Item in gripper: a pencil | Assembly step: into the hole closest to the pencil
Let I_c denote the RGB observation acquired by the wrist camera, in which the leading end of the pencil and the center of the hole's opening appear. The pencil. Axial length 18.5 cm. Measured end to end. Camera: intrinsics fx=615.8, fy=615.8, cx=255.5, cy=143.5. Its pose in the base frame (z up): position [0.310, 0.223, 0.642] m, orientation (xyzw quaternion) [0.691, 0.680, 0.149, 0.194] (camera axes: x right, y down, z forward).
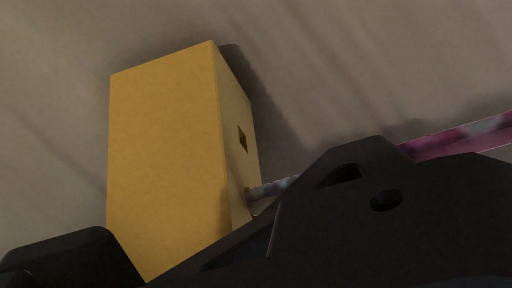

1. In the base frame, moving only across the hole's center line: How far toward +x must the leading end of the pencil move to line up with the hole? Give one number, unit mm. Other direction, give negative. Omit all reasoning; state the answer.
+2.3
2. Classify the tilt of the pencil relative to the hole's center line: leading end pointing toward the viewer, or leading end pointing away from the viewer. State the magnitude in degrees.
away, 6 deg
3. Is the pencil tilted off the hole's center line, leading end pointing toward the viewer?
no
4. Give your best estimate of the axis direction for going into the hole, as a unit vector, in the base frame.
[0.33, -0.95, 0.00]
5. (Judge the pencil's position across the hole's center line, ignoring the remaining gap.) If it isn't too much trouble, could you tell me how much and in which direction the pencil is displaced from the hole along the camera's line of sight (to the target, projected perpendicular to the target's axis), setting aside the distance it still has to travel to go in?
4.7 mm toward the camera
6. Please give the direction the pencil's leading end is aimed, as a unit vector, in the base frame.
[0.38, -0.92, -0.09]
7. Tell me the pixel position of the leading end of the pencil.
[250, 203]
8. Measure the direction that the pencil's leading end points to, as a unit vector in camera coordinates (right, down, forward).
[-0.90, 0.29, 0.32]
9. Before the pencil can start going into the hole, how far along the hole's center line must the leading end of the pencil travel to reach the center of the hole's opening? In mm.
1.0 mm
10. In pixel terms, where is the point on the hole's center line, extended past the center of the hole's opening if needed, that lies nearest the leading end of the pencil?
[254, 201]
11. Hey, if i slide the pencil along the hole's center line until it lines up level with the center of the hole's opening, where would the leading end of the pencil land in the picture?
[246, 204]
